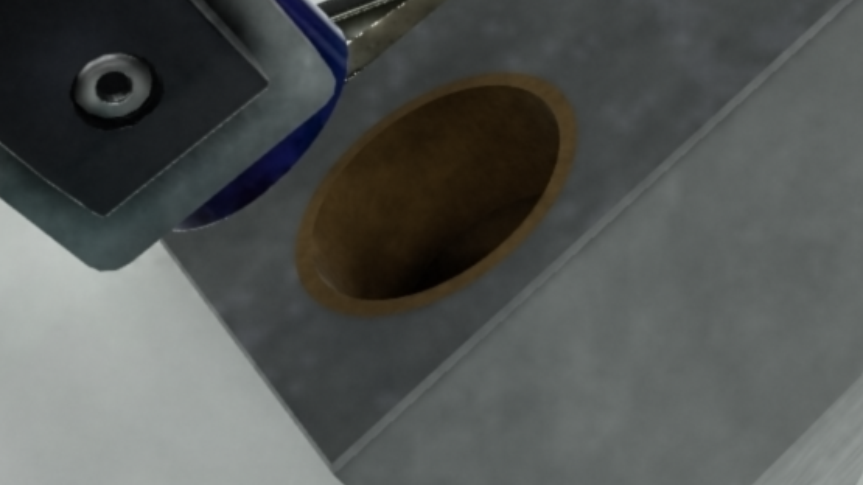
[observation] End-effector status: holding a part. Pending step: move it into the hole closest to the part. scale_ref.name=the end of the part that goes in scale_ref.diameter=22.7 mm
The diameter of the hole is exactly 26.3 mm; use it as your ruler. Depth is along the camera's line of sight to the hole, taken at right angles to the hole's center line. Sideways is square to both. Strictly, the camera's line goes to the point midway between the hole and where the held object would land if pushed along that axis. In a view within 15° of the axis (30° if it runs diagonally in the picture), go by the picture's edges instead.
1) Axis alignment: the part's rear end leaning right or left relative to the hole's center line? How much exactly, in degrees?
Left, 8°

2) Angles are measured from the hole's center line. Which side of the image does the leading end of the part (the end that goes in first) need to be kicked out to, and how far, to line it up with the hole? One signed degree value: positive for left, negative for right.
8°
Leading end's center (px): (245, 122)
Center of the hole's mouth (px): (433, 186)
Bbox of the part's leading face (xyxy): [144, 20, 350, 233]
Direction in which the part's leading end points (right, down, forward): [0.49, 0.57, 0.66]
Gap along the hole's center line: 17.2 mm
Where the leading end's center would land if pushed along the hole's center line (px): (357, 249)
